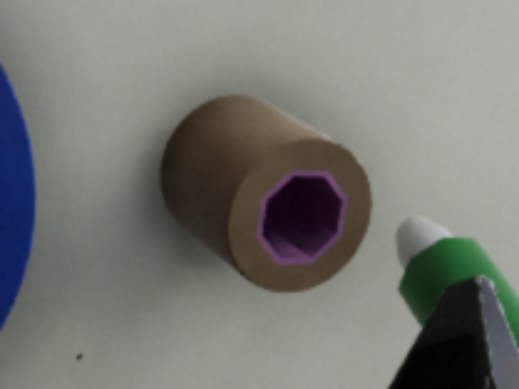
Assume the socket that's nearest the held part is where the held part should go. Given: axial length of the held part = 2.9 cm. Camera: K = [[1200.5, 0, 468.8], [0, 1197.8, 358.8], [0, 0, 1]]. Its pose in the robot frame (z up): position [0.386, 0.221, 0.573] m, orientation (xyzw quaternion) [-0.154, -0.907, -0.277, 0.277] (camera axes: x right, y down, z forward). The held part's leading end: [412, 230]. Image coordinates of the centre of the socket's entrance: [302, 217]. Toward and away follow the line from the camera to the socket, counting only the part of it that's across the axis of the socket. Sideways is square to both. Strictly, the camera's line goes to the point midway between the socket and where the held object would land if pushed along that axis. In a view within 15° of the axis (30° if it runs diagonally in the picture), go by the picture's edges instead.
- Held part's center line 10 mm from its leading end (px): [445, 279]
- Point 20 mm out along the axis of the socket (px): [381, 271]
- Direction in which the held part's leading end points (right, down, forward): [-0.43, -0.65, 0.63]
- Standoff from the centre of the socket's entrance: 20.8 mm
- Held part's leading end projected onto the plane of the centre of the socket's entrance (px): [327, 178]
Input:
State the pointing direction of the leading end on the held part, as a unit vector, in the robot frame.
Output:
[-0.20, -0.20, -0.96]
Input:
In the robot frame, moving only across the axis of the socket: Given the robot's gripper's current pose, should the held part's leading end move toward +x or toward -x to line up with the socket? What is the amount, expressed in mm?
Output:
+x, 4.9 mm
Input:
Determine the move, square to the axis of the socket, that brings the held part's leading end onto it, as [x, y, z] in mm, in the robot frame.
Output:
[4.9, 4.0, 0.0]
